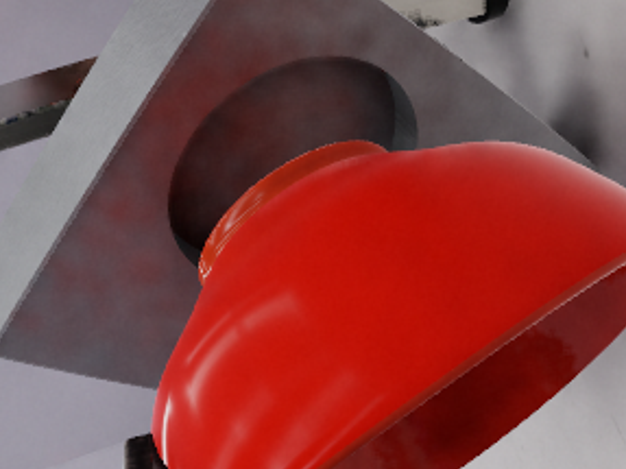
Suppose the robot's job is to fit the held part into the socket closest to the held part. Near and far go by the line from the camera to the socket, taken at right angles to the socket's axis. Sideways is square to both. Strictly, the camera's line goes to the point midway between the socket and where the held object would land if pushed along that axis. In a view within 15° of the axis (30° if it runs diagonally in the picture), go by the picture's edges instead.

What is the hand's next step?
Swing the held part's back end 16 degrees to the near side, pivoting on its leading end. Move the held part 6 mm right and 1 mm to the near side. Then guide it straight in.
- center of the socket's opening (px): (300, 180)
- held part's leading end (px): (297, 222)
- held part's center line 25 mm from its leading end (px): (362, 311)
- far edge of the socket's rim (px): (350, 252)
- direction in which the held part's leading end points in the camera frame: [-0.48, -0.70, 0.53]
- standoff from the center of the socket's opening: 9 mm
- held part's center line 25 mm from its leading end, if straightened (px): (351, 299)
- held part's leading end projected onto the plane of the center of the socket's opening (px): (280, 198)
